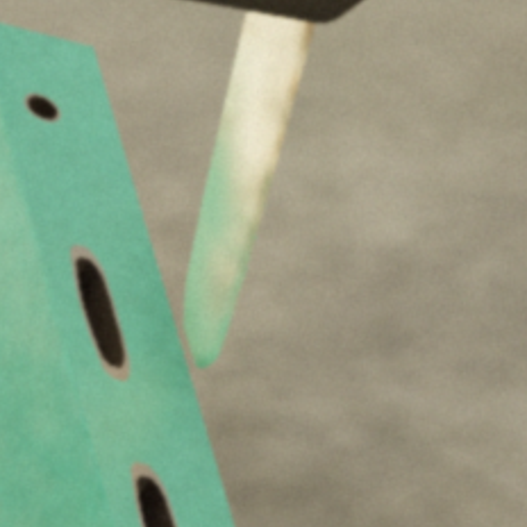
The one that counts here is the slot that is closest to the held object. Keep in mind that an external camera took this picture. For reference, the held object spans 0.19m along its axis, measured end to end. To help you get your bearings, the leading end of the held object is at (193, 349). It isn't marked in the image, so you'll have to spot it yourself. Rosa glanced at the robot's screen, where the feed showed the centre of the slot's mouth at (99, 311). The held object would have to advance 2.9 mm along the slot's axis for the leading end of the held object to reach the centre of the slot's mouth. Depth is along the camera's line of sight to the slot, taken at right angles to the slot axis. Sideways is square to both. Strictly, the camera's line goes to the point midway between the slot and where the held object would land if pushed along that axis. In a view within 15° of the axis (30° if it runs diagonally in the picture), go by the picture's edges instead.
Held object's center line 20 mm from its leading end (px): (234, 200)
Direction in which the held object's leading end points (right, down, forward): [-0.18, 0.73, 0.66]
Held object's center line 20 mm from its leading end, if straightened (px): (287, 213)
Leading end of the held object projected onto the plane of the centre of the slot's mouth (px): (179, 368)
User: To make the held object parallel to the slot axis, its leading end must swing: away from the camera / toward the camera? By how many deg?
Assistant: 7° toward
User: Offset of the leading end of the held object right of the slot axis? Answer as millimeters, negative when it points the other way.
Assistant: 10.1
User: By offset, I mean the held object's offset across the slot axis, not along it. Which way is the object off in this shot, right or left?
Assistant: It's off to the right.
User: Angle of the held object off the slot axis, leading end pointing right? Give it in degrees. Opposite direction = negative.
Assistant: 15
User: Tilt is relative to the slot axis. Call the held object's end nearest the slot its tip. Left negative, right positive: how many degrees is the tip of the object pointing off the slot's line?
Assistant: 15°
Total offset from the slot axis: 10.1 mm
